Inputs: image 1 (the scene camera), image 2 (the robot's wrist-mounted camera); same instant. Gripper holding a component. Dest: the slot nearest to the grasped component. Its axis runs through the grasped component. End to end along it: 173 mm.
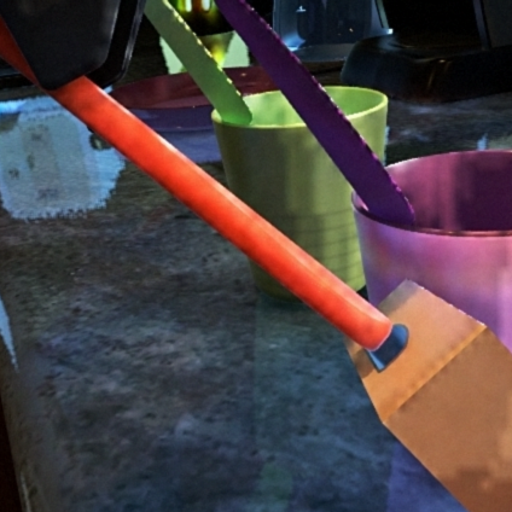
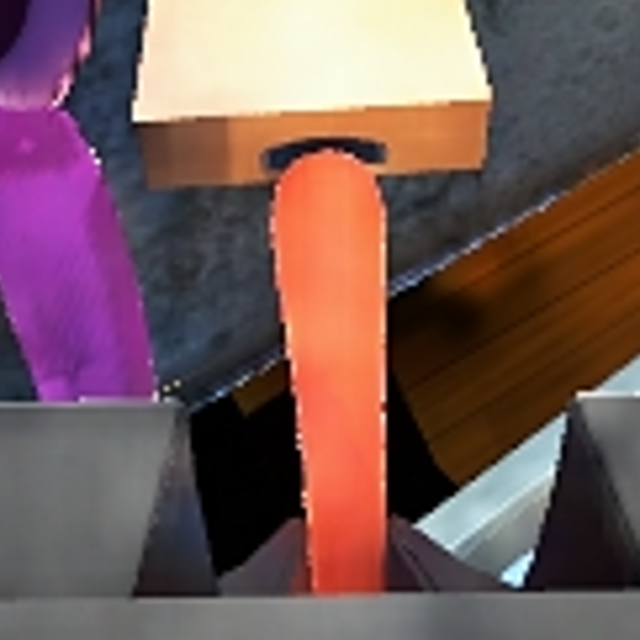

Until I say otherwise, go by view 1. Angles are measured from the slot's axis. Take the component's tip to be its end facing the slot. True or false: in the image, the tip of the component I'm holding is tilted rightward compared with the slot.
True
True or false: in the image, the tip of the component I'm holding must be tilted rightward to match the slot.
False
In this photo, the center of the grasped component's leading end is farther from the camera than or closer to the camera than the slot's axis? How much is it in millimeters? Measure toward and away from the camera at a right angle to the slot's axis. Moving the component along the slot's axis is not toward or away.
0 mm
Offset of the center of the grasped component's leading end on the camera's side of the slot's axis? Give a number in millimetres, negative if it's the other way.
0
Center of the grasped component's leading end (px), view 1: [384, 338]
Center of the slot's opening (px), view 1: [388, 343]
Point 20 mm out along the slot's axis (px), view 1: [317, 269]
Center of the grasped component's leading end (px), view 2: [326, 156]
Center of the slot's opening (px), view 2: [324, 152]
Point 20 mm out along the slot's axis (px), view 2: [330, 229]
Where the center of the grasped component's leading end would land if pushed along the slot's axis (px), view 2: [325, 152]
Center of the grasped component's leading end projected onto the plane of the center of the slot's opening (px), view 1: [388, 343]
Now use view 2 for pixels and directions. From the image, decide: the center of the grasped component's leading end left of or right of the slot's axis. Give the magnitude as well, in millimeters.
0 mm
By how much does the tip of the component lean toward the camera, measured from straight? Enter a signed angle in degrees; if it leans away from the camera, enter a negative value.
7.7°
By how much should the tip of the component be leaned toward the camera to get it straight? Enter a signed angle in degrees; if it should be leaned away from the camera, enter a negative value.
-7.7°
